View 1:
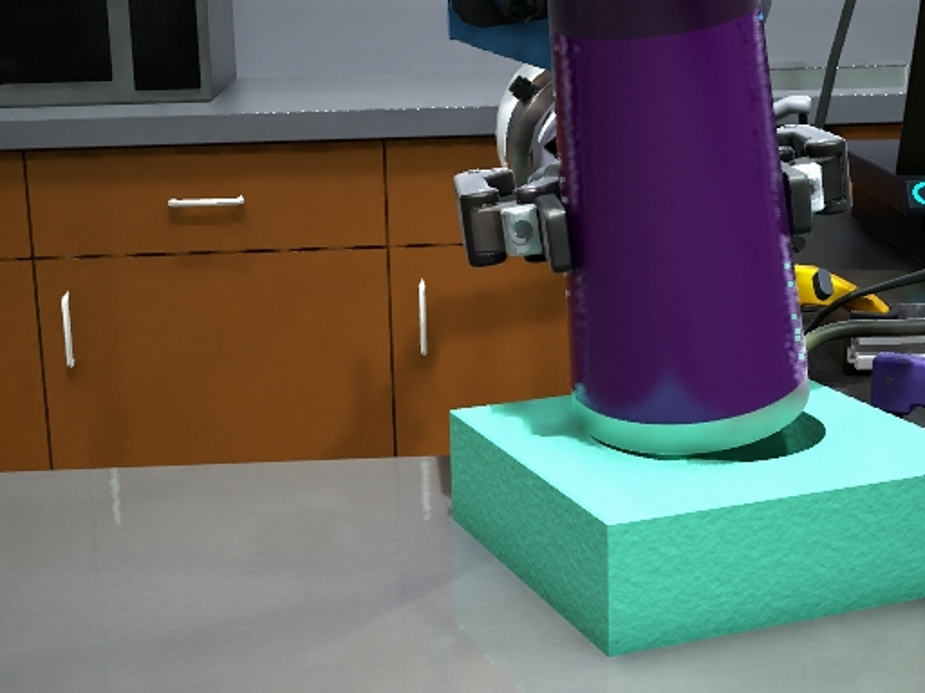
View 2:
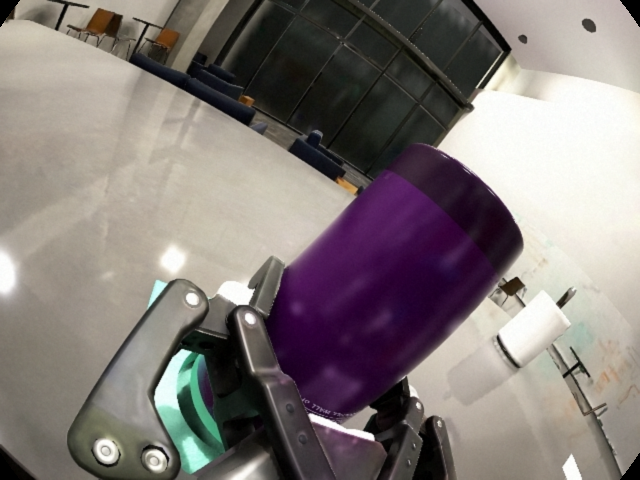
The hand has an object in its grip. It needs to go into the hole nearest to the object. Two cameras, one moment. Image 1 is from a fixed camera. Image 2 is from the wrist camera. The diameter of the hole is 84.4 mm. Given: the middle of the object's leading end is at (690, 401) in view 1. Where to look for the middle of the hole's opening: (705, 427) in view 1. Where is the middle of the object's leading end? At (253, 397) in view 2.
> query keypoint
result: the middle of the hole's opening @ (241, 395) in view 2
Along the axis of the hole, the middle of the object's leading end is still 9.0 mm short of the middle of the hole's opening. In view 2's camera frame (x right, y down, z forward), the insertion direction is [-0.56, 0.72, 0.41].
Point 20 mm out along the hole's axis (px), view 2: (254, 384)
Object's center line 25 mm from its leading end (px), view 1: (684, 337)
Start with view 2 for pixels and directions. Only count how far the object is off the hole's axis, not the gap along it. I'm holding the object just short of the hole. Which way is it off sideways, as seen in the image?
Right.
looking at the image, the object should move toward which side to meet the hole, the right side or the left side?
the left side
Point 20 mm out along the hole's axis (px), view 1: (705, 373)
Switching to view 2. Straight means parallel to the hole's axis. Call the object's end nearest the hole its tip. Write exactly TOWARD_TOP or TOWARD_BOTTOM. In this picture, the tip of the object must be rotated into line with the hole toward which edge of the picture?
TOWARD_TOP
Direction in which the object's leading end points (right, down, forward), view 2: [-0.66, 0.72, 0.23]
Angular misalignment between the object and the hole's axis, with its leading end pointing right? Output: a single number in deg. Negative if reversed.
-8
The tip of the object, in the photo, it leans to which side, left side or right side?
left
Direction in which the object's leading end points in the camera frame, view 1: [0.14, 0.91, 0.39]
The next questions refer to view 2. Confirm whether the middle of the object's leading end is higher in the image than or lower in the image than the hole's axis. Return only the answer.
Lower
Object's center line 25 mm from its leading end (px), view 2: (276, 379)
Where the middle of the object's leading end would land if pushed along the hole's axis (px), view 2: (247, 401)
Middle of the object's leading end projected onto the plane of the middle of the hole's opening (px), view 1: (690, 425)
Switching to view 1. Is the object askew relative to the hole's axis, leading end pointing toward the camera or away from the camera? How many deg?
10° away
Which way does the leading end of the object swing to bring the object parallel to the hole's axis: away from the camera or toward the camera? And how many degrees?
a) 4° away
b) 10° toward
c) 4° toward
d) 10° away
b
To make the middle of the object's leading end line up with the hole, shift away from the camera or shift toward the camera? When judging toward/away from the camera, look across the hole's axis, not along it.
Toward
